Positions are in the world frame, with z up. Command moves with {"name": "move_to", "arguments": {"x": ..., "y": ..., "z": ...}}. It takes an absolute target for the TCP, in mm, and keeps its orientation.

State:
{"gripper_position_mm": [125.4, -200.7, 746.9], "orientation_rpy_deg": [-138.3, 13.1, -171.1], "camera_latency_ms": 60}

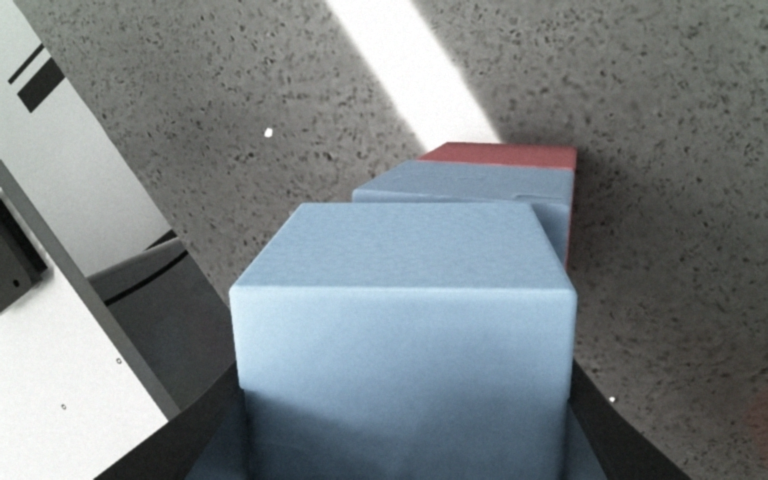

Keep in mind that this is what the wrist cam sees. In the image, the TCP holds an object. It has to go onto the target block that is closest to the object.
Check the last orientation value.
[-138.3, 13.1, -171.1]
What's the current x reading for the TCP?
125.4 mm
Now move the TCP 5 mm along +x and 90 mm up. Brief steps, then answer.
Now at [125.4, -200.7, 746.9]
Move by [5.0, 0.0, 90.0]
x: 125.4 + 5.0 = 130.4
y: -200.7 + 0.0 = -200.7
z: 746.9 + 90.0 = 836.9
Final answer: {"name": "move_to", "arguments": {"x": 130.4, "y": -200.7, "z": 836.9}}
